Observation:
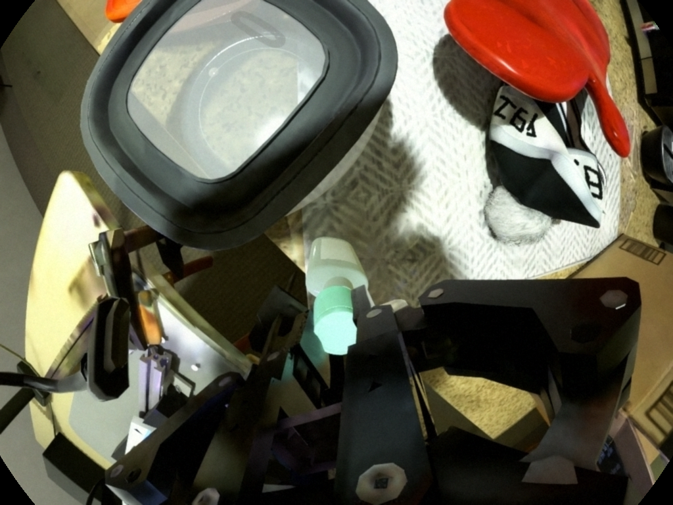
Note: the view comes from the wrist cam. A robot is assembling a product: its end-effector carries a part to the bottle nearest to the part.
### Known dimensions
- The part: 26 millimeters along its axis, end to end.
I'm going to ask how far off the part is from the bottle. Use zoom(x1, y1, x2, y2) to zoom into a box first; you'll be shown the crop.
zoom(290, 260, 390, 360)
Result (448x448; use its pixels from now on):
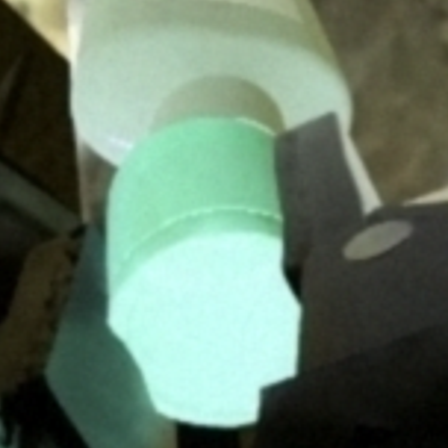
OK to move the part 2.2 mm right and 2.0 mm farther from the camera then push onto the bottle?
Yes. It's already straight, so go ahead.
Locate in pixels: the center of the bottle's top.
[224, 183]
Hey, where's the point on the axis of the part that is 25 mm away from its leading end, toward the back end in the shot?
[227, 332]
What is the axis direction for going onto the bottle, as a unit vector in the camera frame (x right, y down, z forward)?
[-0.05, -0.28, 0.96]
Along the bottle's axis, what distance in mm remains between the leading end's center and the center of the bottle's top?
9.2 mm
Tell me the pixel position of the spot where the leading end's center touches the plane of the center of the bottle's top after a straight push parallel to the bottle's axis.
[204, 170]
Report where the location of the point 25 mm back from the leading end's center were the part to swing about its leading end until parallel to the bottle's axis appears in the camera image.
[222, 329]
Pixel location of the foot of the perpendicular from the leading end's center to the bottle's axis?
[229, 220]
